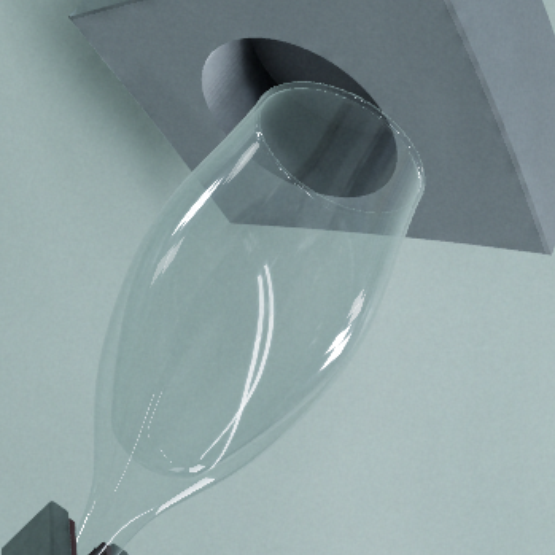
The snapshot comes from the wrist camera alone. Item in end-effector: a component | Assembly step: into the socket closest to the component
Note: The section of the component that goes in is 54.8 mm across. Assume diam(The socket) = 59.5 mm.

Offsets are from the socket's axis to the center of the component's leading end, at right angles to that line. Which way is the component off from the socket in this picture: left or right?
right
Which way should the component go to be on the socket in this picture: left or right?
left
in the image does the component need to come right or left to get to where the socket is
left
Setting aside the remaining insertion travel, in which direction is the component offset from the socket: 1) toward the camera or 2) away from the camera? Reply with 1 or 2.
1
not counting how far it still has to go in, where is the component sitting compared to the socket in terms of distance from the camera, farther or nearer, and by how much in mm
nearer, 8 mm
